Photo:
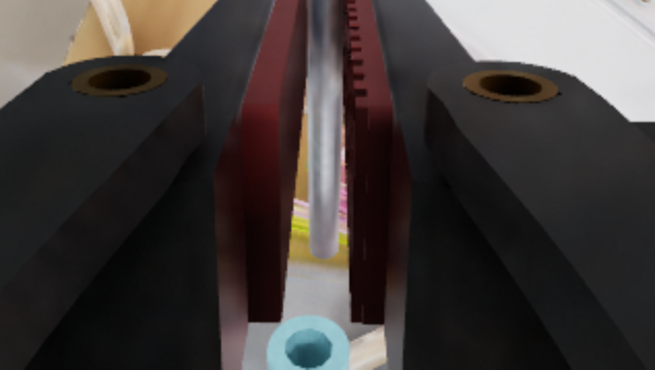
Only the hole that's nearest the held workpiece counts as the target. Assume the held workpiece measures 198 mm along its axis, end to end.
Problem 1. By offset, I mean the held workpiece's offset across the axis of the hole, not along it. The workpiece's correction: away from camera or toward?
Toward the camera.

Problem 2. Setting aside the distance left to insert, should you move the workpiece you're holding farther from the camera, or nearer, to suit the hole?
Nearer

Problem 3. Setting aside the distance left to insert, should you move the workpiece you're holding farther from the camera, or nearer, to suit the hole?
Nearer

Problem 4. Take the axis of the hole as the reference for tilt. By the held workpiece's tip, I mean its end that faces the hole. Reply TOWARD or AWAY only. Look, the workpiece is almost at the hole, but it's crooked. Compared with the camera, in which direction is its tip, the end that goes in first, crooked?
AWAY

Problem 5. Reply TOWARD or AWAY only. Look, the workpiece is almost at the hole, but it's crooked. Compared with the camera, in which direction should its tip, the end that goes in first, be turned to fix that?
TOWARD

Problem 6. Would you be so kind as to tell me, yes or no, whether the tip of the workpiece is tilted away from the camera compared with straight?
Yes

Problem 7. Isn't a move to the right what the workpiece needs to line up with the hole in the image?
No
